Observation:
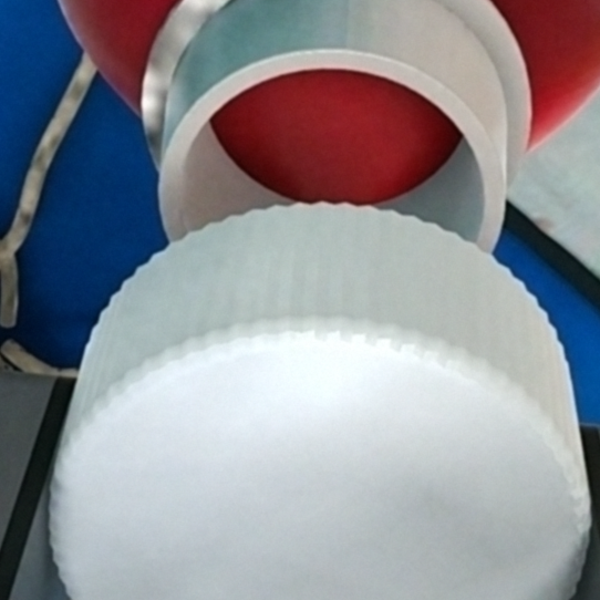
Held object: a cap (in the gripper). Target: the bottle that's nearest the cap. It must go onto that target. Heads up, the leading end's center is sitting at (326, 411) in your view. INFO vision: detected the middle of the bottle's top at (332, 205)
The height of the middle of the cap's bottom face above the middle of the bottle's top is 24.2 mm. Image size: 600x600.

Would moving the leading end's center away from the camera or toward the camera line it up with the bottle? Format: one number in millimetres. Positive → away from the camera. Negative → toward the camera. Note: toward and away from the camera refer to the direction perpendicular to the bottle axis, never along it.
-4.9
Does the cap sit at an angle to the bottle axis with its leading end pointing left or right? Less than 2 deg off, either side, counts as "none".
none
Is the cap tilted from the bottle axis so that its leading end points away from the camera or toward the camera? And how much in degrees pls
away, 2 deg
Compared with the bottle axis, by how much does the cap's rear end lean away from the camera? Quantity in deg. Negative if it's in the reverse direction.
-2
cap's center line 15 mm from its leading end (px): (320, 536)
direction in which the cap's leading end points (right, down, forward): [-0.01, -0.54, 0.84]
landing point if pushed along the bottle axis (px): (337, 248)
